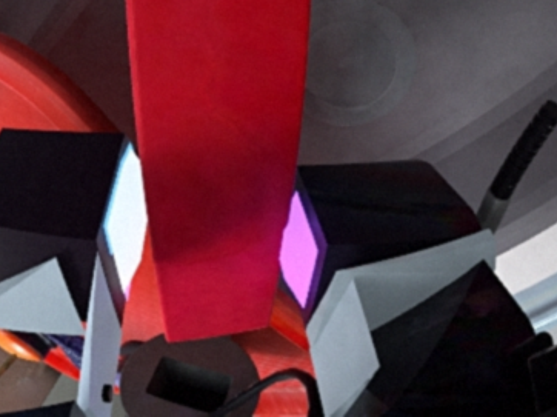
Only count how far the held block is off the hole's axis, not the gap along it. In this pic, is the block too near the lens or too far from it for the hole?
Too far
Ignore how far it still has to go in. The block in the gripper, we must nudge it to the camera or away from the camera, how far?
To the camera, 3.9 mm.
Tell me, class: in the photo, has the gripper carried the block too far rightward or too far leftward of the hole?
It has carried it too far rightward.
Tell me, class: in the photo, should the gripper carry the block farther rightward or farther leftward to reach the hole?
It should carry it farther leftward.
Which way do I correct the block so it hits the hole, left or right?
left
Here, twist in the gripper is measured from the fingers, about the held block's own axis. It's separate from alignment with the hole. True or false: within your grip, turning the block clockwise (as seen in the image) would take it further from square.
False
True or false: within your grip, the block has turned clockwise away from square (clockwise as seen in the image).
False
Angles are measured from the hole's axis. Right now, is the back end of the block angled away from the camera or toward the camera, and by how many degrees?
Away from the camera, 6 degrees
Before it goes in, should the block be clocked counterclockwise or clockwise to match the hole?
clockwise
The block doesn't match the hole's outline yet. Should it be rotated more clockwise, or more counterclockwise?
It should be rotated more clockwise.
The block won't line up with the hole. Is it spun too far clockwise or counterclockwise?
It's spun 28° too far counterclockwise.
